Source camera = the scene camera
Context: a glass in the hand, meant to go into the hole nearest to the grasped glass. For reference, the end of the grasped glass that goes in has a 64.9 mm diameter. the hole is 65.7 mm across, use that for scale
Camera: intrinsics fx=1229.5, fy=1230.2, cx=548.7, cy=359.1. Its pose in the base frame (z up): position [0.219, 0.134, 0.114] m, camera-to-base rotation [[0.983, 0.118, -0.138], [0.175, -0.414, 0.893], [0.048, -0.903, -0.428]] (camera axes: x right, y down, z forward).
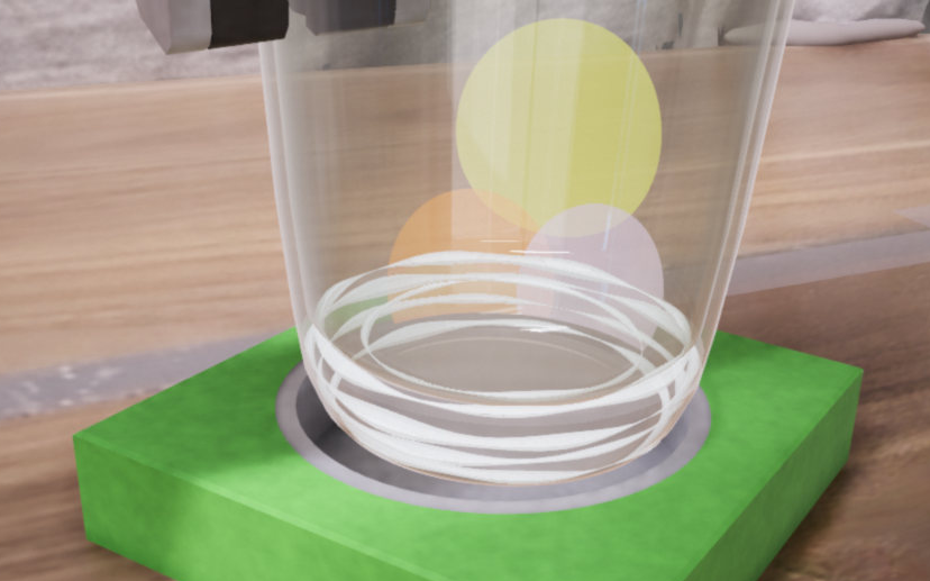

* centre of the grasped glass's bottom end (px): x=501, y=400
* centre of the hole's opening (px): x=495, y=396
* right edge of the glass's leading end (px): x=671, y=409
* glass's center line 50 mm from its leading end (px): x=518, y=97
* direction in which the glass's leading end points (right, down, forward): [-0.07, 0.90, 0.43]
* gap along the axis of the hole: 1.7 mm
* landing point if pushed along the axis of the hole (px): x=500, y=409
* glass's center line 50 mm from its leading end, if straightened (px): x=511, y=96
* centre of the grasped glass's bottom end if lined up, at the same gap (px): x=495, y=387
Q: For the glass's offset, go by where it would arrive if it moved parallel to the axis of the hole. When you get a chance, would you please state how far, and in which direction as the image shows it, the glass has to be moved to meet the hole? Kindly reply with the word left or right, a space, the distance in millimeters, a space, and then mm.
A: left 1.0 mm
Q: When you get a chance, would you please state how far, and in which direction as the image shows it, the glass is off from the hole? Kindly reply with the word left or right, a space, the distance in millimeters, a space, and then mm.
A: right 1.0 mm
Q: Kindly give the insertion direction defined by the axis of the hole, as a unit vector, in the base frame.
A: [0.00, 0.00, -1.00]
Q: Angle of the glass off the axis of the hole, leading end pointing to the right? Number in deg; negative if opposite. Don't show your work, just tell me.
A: -1
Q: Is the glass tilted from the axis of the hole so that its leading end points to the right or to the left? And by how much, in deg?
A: left, 1 degree
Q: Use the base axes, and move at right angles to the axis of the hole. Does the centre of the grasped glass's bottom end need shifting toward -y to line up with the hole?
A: no
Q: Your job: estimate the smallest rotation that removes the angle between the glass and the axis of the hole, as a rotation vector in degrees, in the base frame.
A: [0, -1, 0]
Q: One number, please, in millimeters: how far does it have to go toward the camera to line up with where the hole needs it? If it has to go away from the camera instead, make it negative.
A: -4.8 mm
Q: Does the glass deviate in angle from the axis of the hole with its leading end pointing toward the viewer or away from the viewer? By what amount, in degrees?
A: 0 degrees
